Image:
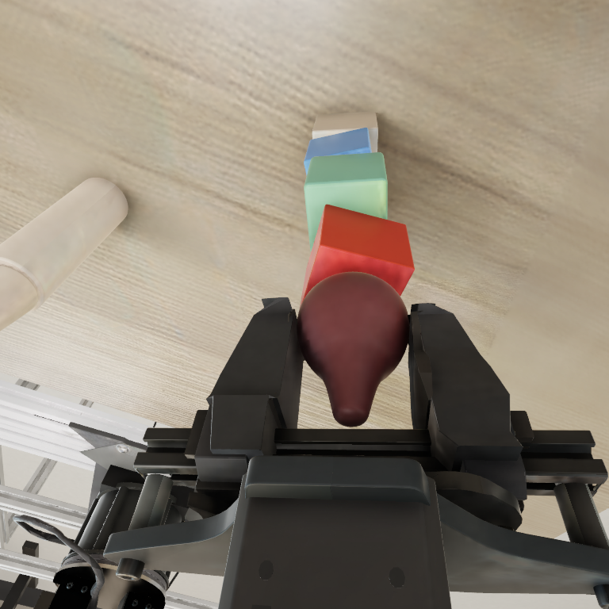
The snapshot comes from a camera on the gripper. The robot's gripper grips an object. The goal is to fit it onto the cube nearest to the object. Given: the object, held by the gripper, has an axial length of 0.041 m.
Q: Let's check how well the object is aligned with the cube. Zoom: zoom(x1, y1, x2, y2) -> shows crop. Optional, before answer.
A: zoom(180, 180, 480, 480)
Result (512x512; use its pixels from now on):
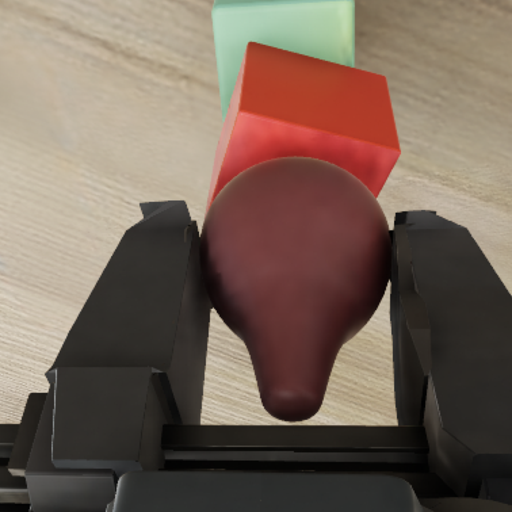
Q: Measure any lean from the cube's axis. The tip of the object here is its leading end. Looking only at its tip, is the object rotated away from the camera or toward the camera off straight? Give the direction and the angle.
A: Toward the camera, 3°
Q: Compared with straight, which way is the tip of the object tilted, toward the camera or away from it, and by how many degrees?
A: Toward the camera, 3°
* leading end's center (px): (295, 218)
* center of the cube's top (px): (295, 196)
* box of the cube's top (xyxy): [199, 108, 403, 271]
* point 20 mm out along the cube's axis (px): (294, 266)
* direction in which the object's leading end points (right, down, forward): [0.10, -0.65, 0.76]
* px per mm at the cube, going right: 5.4
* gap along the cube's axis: 6.8 mm
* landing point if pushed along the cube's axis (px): (295, 196)
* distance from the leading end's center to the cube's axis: 0.2 mm
